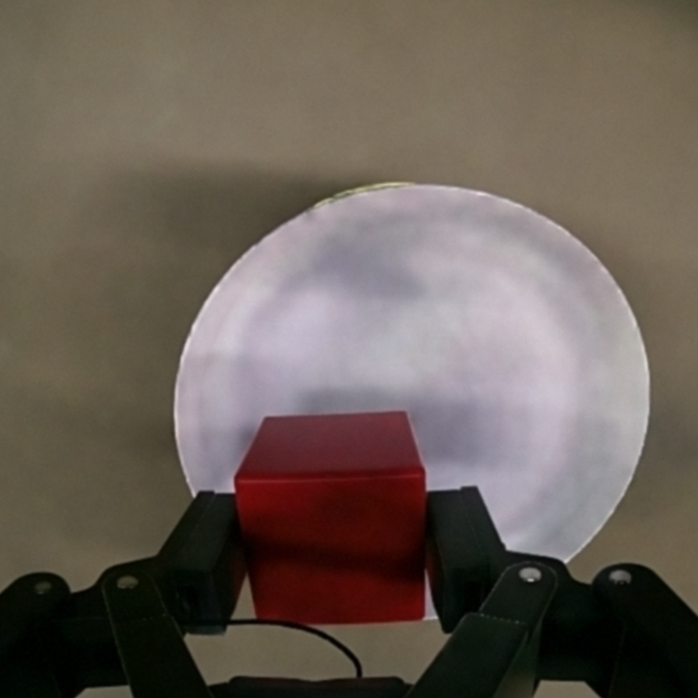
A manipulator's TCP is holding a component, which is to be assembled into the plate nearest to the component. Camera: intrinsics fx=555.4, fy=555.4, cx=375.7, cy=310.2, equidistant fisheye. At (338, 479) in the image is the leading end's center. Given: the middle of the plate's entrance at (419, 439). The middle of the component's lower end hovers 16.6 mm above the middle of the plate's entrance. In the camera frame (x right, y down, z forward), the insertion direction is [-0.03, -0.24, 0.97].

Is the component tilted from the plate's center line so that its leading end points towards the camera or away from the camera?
Away
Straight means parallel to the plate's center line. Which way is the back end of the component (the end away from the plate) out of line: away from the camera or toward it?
Toward it
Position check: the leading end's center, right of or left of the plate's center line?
Left
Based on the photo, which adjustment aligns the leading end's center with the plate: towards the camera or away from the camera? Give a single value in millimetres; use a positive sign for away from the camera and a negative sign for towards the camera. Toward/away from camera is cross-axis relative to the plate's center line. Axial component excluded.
-4.8
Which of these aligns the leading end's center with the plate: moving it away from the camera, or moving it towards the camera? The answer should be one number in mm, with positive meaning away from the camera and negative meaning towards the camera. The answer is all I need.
-4.8
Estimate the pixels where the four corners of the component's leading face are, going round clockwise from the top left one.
(262, 414), (407, 409), (409, 536), (276, 541)
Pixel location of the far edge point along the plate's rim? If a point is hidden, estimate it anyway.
(425, 613)
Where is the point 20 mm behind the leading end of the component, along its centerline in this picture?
(337, 506)
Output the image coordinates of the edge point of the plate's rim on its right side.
(641, 413)
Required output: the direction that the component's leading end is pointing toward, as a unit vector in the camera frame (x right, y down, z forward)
[-0.04, -0.13, 0.99]
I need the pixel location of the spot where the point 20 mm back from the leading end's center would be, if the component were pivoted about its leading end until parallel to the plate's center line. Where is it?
(336, 511)
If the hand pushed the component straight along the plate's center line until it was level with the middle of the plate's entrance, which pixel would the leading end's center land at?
(340, 456)
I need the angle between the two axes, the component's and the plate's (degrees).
6
